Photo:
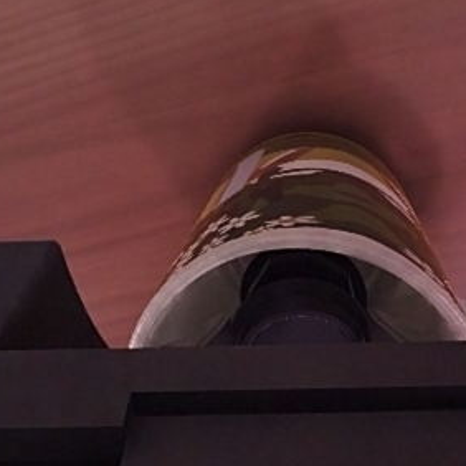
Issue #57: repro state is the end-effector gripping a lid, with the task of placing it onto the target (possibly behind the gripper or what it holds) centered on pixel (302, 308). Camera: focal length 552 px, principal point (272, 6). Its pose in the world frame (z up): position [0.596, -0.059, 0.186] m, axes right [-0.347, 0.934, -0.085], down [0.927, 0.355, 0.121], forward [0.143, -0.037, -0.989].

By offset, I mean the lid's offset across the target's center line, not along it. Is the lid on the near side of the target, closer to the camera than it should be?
No
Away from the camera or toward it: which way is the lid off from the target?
away
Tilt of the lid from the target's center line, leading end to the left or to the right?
left
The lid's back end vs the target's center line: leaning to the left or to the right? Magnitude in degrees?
right, 5°
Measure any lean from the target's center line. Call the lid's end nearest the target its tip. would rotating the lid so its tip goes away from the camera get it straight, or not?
yes
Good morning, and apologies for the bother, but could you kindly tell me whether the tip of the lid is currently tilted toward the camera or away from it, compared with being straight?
Toward
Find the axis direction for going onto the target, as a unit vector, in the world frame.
[0.00, 0.00, -1.00]
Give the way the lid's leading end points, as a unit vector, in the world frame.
[-0.12, -0.12, -0.98]
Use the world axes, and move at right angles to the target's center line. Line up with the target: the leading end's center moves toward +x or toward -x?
-x
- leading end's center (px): (300, 335)
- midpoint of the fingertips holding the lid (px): (295, 325)
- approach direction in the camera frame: [0.09, -0.12, 0.99]
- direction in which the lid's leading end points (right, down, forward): [0.01, -0.27, 0.96]
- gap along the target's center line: 9.1 mm
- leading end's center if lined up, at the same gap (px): (300, 332)
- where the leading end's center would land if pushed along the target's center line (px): (301, 311)
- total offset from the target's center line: 1.0 mm
